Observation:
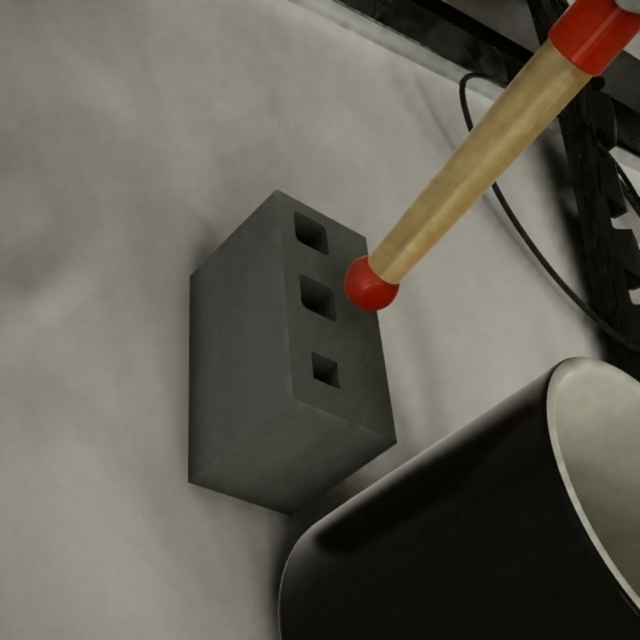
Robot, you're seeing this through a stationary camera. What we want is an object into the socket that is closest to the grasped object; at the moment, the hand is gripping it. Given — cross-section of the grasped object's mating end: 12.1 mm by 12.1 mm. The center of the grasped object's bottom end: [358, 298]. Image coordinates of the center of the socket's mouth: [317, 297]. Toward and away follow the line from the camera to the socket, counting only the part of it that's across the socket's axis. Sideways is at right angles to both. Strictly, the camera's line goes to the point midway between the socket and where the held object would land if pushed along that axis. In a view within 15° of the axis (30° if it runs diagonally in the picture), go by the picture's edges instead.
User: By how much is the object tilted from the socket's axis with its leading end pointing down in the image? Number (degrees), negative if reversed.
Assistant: 8
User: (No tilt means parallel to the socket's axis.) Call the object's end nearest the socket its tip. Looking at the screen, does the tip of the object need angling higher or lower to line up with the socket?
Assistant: Higher
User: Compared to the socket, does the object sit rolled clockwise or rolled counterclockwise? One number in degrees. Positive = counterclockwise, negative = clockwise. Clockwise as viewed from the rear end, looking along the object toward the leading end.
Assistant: -1
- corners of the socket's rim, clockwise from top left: [298, 272], [333, 289], [337, 323], [301, 306]
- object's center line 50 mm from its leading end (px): [472, 168]
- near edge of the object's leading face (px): [350, 305]
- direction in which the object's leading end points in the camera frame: [-0.55, 0.64, 0.53]
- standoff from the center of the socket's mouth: 10 mm
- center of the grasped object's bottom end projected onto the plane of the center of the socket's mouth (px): [335, 317]
